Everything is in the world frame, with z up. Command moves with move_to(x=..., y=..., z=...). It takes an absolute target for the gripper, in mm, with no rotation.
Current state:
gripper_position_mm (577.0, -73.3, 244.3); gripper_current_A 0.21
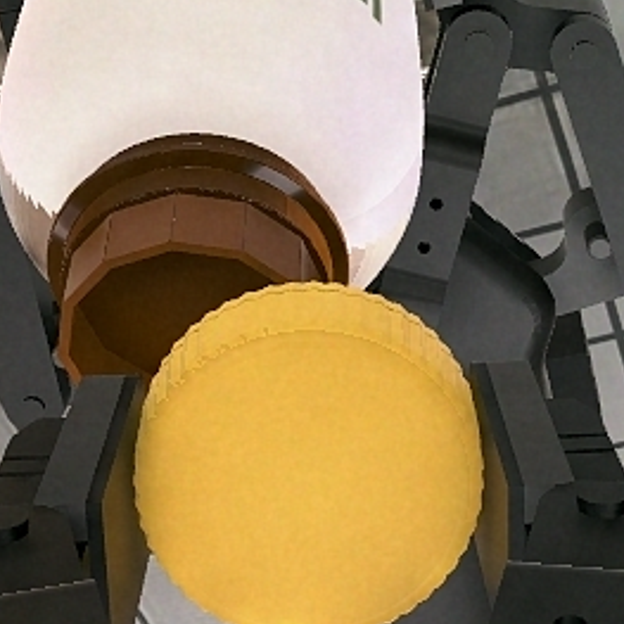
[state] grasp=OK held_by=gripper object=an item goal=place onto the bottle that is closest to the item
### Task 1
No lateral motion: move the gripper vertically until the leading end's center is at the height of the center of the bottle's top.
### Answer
move_to(x=577.0, y=-73.3, z=224.6)
